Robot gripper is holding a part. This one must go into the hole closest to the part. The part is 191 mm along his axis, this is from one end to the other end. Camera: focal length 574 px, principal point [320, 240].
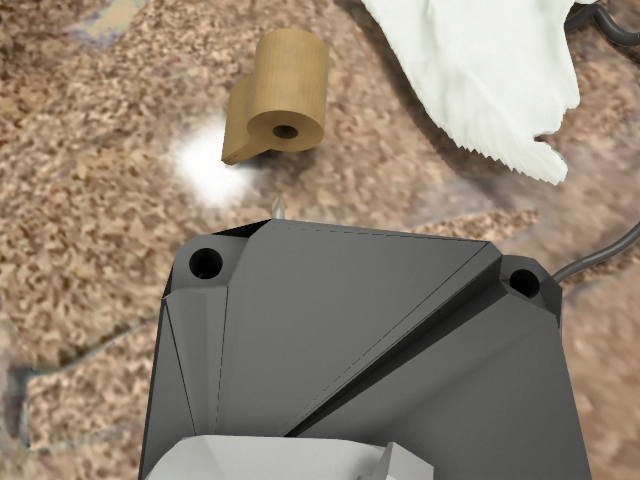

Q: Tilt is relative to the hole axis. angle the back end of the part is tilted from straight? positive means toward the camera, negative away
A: +17°

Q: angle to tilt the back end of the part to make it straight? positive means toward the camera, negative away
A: -17°

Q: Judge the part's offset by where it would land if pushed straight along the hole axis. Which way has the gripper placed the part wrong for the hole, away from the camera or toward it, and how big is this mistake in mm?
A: Away from the camera, 7.2 mm.
